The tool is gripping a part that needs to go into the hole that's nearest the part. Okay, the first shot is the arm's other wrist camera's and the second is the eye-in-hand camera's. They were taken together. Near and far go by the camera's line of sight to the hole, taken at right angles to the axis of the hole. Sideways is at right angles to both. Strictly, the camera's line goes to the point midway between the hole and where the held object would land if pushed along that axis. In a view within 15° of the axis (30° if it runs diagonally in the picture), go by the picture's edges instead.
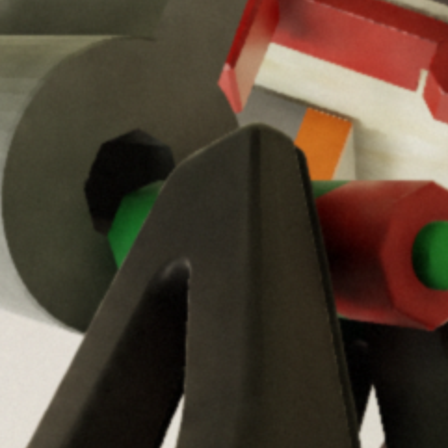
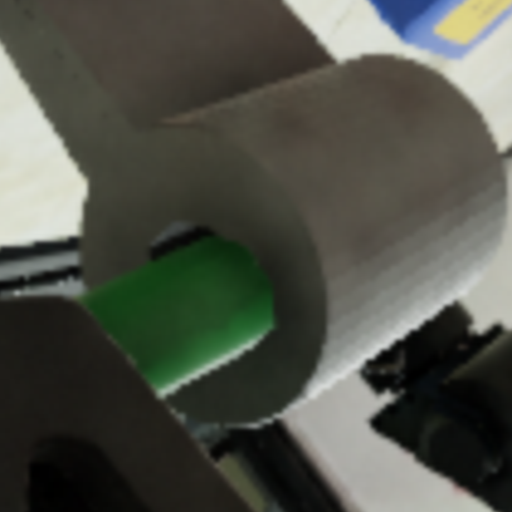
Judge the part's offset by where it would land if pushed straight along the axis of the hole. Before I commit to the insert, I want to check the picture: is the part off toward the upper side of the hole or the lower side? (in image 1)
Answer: It's off toward the lower side in the picture.
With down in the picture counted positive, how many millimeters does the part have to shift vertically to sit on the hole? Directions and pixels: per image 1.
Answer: -5.1 mm
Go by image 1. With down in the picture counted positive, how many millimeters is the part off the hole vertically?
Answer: 5.1 mm
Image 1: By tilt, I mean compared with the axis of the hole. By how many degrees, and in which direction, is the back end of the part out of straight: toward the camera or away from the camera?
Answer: 8°, toward the camera
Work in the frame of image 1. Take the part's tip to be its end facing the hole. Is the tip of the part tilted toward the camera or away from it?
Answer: away
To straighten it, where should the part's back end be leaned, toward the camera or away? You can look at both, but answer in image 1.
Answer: It should be leaned away from the camera.
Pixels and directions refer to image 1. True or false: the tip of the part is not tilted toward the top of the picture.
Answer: True
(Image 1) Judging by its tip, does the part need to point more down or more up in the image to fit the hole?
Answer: up
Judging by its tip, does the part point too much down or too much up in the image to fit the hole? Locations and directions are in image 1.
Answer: down
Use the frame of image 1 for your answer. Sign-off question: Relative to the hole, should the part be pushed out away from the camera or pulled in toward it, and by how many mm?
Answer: In toward the camera, 3.7 mm
